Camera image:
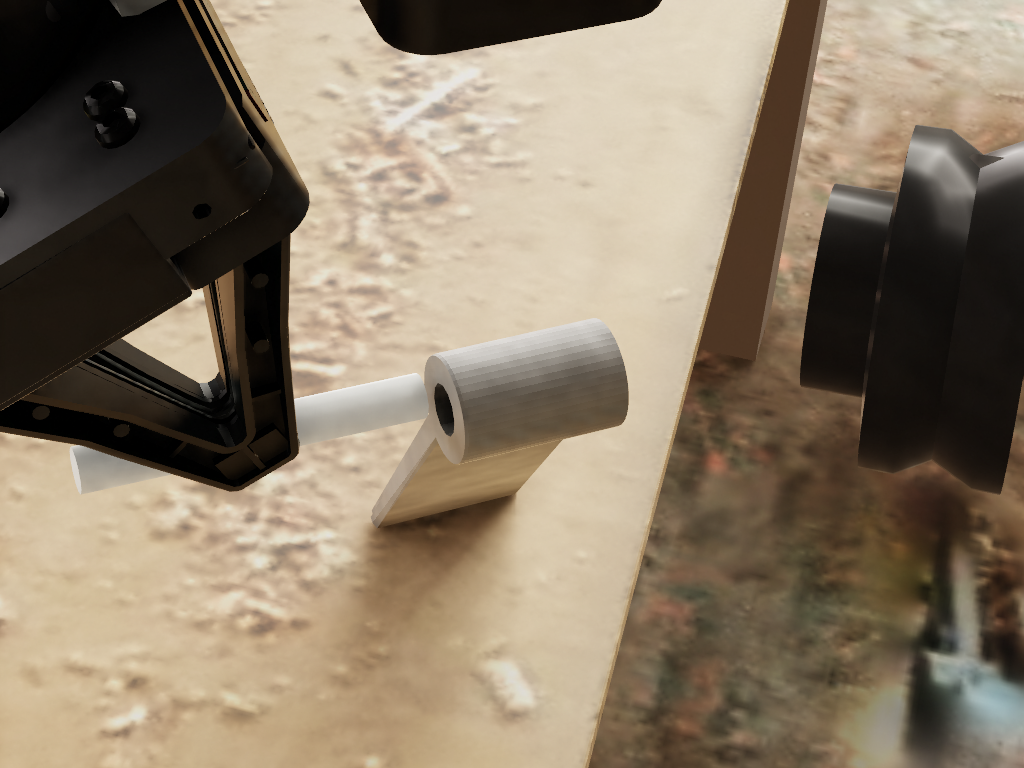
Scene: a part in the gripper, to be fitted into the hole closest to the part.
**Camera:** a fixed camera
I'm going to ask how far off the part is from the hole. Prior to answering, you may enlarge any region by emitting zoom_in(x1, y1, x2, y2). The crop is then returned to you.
zoom_in(280, 270, 540, 530)
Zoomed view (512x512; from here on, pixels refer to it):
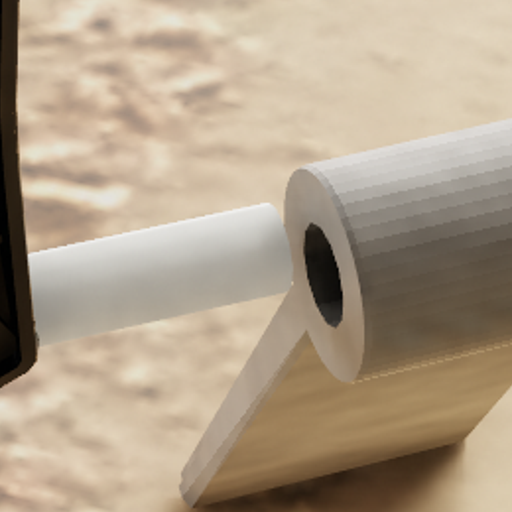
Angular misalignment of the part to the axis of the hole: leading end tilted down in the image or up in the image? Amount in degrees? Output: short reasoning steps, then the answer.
Leading end at (277, 247)
20 mm back along its center line: (57, 295)
If it were straight, that would be at (59, 297)
The difference has a component of 2.8 px up in the image
At about 11.66 px/mm, that's 2.8 / 11.66 = 0.2 mm
Its back end leans asin(0.2 / 20) = 1° that way, so its leading end points down in the image
Answer: 1° down
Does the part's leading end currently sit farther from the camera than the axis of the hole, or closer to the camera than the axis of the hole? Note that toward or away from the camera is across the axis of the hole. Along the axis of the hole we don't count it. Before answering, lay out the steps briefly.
Leading end at (277, 247), hole at (323, 275)
Gap along the axis ≈ 2.7 mm
Pushed straight in, it lands at (306, 240)
Its miss has a component of 8.4 px farther from the camera
Scale that way ≈ 3.38 px/mm
Offset = 8.4 / 3.38 = 2.5 mm
Answer: farther
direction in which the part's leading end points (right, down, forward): [0.93, -0.20, 0.31]
